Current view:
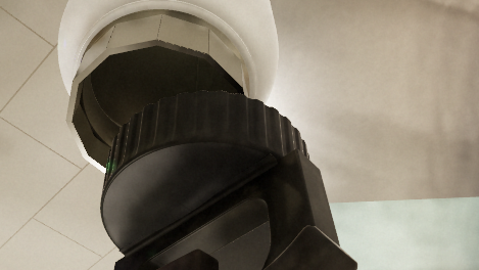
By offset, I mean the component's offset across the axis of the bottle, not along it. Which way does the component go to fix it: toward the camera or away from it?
Toward the camera, 13 mm.

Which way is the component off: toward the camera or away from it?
Away from the camera, 13 mm.

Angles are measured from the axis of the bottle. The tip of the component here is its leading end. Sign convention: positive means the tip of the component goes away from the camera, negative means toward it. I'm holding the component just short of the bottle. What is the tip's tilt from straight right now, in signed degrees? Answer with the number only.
-4

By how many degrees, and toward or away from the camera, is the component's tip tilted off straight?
4 degrees, toward the camera.

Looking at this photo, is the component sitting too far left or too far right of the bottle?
It's sitting too far right.
